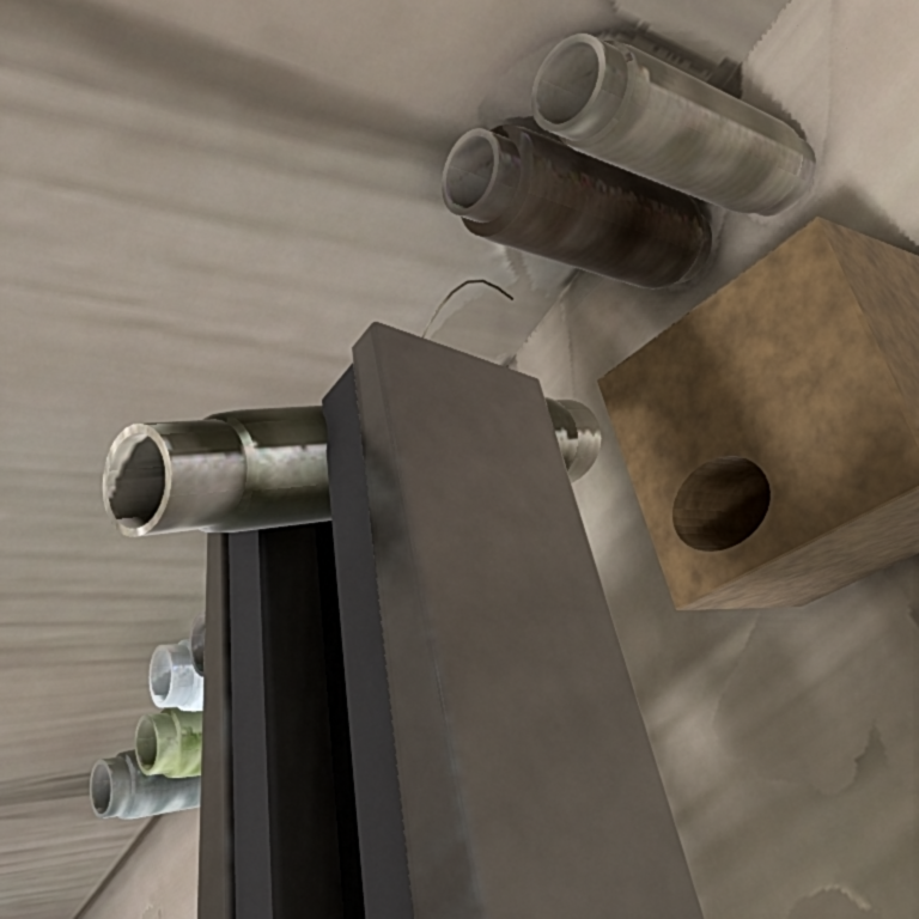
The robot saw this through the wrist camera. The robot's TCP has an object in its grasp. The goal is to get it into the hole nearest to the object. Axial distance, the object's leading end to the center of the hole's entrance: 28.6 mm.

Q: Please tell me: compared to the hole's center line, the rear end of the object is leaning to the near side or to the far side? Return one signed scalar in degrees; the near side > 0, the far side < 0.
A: 4

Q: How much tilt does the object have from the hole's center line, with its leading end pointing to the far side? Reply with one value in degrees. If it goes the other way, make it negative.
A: 4

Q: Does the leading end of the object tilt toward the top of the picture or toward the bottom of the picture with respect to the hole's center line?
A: up

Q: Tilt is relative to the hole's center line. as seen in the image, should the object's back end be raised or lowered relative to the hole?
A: it should be raised.

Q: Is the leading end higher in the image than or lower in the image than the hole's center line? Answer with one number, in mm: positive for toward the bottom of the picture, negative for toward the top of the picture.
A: -6.5

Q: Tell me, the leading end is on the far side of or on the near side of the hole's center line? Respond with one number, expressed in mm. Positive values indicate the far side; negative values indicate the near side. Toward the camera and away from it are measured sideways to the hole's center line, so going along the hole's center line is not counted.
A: 6.0

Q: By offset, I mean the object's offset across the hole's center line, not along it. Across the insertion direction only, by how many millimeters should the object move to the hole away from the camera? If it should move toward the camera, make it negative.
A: -6.0 mm
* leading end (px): (559,443)
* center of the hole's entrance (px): (719,504)
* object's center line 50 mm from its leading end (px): (246,473)
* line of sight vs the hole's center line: 37°
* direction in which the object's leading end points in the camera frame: [0.72, -0.07, 0.69]
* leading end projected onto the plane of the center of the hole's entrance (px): (690,458)
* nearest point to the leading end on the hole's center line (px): (587,494)
